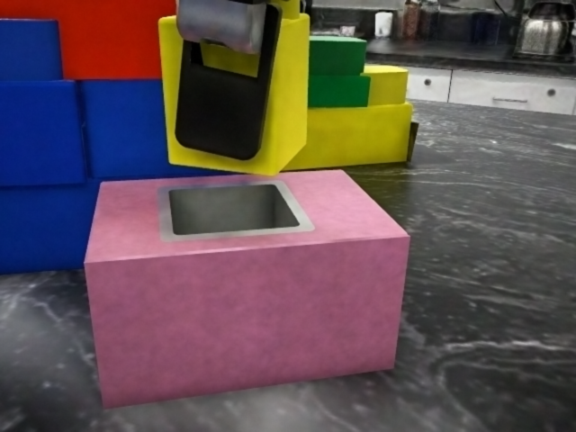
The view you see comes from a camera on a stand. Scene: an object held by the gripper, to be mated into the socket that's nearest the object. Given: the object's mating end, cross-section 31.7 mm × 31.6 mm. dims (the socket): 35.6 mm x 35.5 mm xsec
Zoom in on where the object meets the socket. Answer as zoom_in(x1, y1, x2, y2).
zoom_in(120, 0, 420, 300)
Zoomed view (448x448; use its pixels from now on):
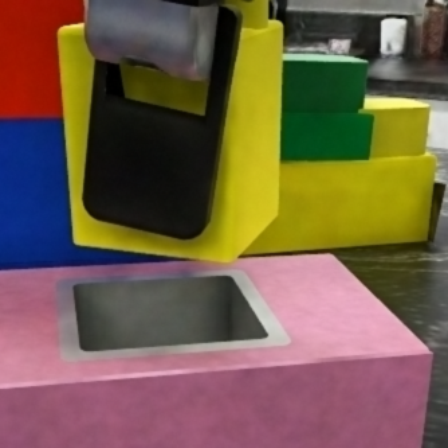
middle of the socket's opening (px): (164, 309)
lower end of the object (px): (181, 228)
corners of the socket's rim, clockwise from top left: (72, 283), (231, 275), (270, 338), (80, 352)
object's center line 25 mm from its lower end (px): (178, 98)
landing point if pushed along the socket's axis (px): (181, 308)
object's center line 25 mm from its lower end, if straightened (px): (180, 97)

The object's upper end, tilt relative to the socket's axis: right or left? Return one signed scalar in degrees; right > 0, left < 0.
-1

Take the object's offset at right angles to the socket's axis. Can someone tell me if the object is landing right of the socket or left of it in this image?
It's landing right of it.

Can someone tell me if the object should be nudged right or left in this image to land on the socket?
It should be nudged left.

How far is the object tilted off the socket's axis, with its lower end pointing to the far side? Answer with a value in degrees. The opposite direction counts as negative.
+1

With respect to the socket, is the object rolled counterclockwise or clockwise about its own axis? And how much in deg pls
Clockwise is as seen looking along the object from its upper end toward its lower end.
clockwise, 31 deg

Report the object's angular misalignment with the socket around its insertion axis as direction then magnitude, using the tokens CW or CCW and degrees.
CW 31
